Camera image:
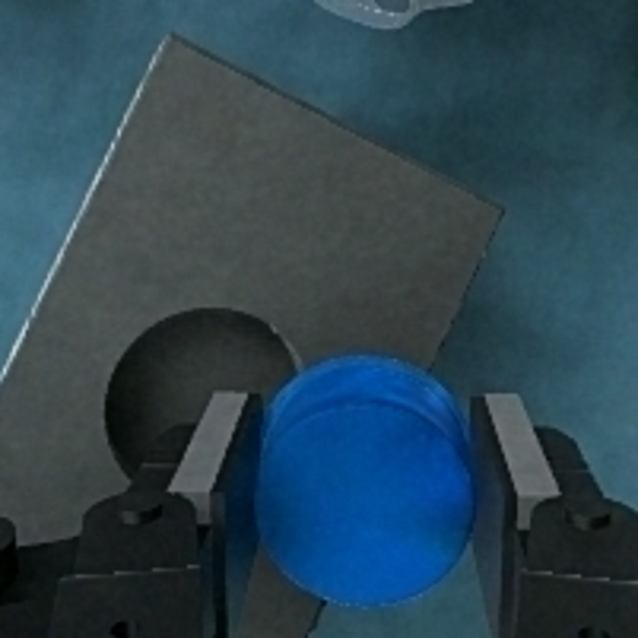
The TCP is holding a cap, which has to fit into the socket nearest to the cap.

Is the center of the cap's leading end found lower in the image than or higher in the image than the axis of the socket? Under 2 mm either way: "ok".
lower
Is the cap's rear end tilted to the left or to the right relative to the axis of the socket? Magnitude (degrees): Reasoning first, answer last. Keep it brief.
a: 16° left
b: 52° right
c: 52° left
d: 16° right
Leading end at (365, 456)
10 mm back along its center line: (365, 485)
If it were straight, that would be at (384, 474)
The difference has a component of 18.4 px to the left
At about 6.78 px/mm, that's 18.4 / 6.78 = 2.7 mm
Its rear end leans asin(2.7 / 10) = 16° that way, so its leading end points to the right
So: a
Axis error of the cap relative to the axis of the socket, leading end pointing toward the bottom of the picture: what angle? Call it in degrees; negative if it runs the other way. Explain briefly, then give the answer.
Leading end at (365, 456)
10 mm back along its center line: (365, 485)
If it were straight, that would be at (384, 474)
The difference has a component of 11.0 px toward the bottom of the picture
At about 6.9 px/mm, that's 11.0 / 6.9 = 1.6 mm
Its rear end leans asin(1.6 / 10) = 9° that way, so its leading end points toward the top of the picture
So: -9
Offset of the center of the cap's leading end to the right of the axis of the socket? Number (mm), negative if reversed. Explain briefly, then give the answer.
Leading end at (365, 456), socket at (211, 411)
Gap along the axis ≈ 20.4 mm
Pushed straight in, it lands at (332, 425)
Its miss has a component of 121.3 px to the right
Scale that way ≈ 5.88 px/mm
Offset = 121.3 / 5.88 = 20.6 mm
So: +20.6
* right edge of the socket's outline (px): (313, 405)
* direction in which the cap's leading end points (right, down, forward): [0.02, -0.24, 0.97]
